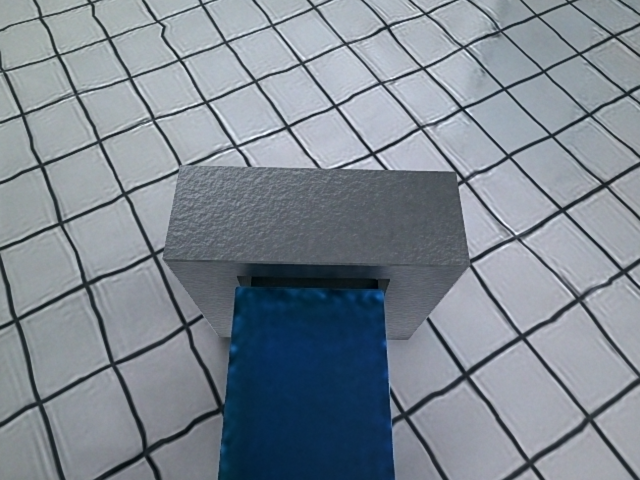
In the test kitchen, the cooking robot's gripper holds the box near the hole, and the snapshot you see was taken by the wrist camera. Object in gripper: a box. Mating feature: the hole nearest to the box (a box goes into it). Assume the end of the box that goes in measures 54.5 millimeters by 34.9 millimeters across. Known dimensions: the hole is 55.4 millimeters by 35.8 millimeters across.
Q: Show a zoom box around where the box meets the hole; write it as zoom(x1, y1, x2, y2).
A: zoom(140, 190, 430, 480)
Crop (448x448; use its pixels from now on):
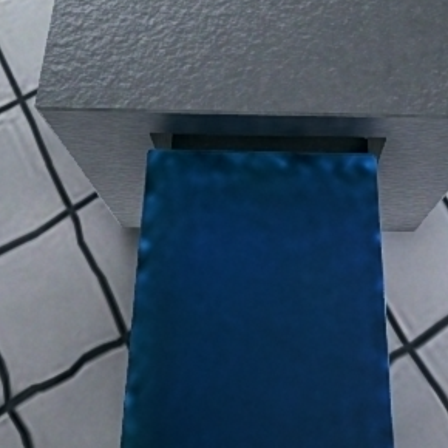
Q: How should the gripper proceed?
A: Shift the box 2 mm right and 4 mm to the near side. Then guide it straight in.
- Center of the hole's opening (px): [270, 161]
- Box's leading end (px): [263, 171]
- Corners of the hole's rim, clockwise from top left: [148, 132], [392, 137], [370, 185], [168, 181]
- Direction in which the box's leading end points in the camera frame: [0.00, -0.90, 0.44]
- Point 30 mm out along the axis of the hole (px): [267, 285]
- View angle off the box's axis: 72°
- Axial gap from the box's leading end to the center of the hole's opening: 1 mm
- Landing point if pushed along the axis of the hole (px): [263, 167]
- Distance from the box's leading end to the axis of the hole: 4 mm
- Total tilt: 1°
